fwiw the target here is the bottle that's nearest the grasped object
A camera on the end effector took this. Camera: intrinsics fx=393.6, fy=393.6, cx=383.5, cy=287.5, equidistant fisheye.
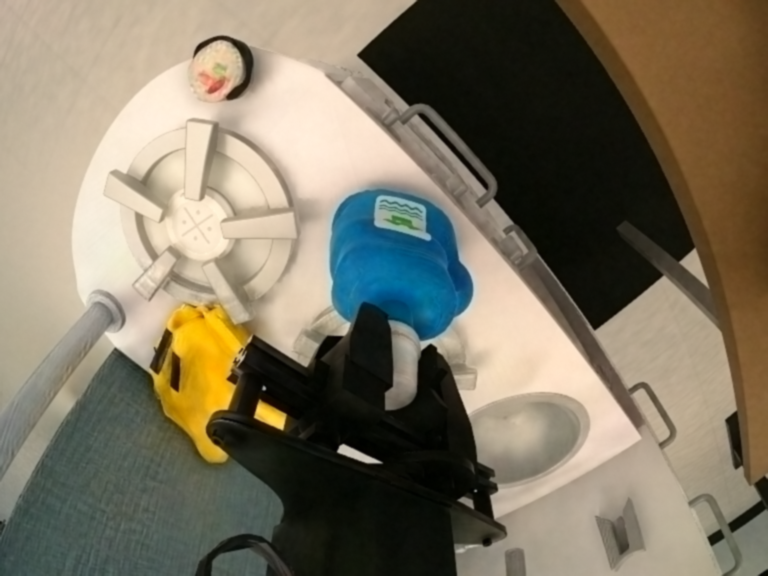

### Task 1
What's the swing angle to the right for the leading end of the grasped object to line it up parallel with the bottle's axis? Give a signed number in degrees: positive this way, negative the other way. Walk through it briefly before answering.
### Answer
Leading end at (386, 345)
20 mm back along its center line: (388, 384)
If it were straight, that would be at (386, 382)
The difference has a component of 1.7 px to the right
At about 2.99 px/mm, that's 1.7 / 2.99 = 0.6 mm
Its tail end leans asin(0.6 / 20) = 2° that way, so its leading end points to the left
Answer: 2

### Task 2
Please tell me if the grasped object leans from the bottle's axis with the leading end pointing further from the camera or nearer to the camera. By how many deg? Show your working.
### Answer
If it were straight, the grasped object would be seen about 39° from end-on
It's seen about 42° from end-on
Its tail end leans 42 - 39 = 3° further from the camera, so its leading end points nearer to the camera
Answer: nearer, 3 degrees

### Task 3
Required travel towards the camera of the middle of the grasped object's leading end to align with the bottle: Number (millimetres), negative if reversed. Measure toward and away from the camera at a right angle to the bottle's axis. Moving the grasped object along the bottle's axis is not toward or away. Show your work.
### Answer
Leading end at (386, 345), bottle at (393, 334)
Gap along the axis ≈ 1.7 mm
Pushed straight on, it lands at (386, 342)
Its miss has a component of 7.9 px further from the camera
Scale that way ≈ 2.11 px/mm
Offset = 7.9 / 2.11 = 3.7 mm
Answer: 3.7

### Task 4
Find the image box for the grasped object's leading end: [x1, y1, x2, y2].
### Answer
[353, 319, 420, 368]

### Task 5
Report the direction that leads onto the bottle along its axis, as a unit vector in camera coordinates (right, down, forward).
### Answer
[0.01, -0.50, 0.86]

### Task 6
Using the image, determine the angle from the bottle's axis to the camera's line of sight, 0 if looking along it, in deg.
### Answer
37 degrees

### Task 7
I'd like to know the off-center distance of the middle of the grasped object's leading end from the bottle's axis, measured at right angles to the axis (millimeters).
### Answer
4.4 mm

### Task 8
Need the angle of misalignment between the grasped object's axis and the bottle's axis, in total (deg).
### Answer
4 degrees
